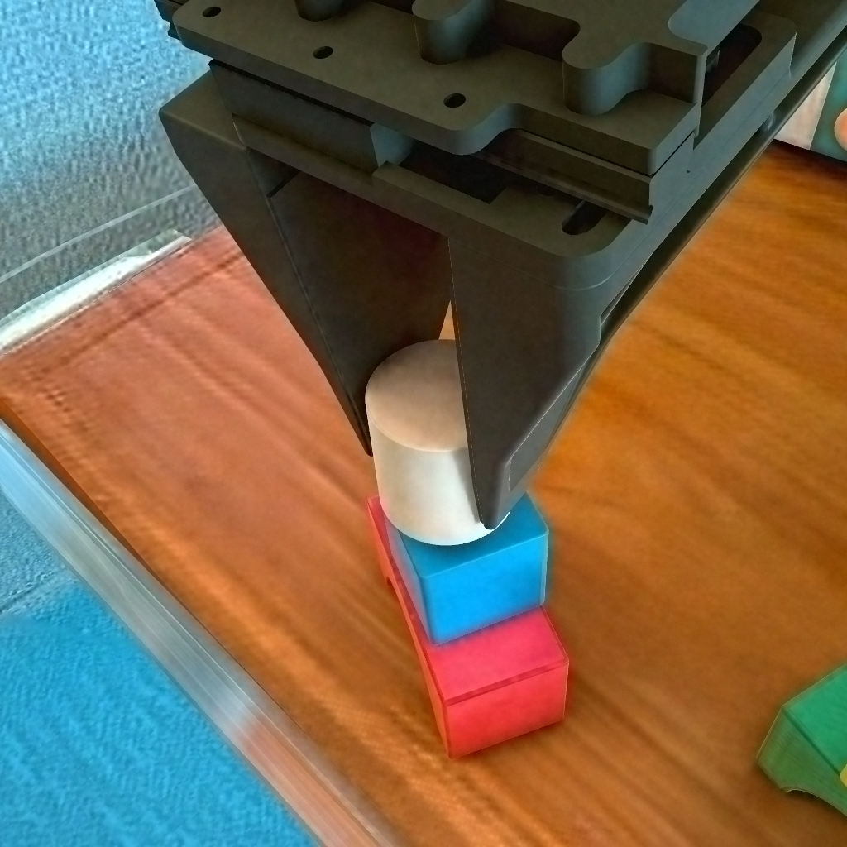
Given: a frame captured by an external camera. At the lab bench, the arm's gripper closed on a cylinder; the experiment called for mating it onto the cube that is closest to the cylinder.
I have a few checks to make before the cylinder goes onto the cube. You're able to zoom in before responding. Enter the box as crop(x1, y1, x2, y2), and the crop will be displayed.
crop(280, 370, 590, 680)
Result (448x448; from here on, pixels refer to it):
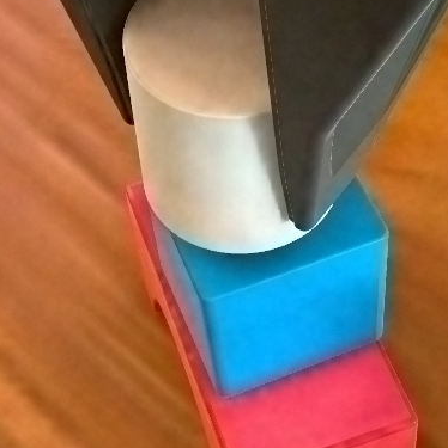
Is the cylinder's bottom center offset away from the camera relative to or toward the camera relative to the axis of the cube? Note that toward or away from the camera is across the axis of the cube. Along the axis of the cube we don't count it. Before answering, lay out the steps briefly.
Bottom at [241, 172], cube at [260, 194]
Gap along the axis ≈ 8.5 mm
Pushed straight on, it lands at [245, 207]
Its miss has a component of 11.2 px toward the camera
Scale that way ≈ 5.41 px/mm
Offset = 11.2 / 5.41 = 2.1 mm
Answer: Toward
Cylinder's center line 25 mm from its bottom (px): [235, 56]
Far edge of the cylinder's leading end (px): [236, 98]
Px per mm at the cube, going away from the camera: 5.4
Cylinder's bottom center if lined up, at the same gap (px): [257, 160]
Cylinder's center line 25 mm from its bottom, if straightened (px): [231, 57]
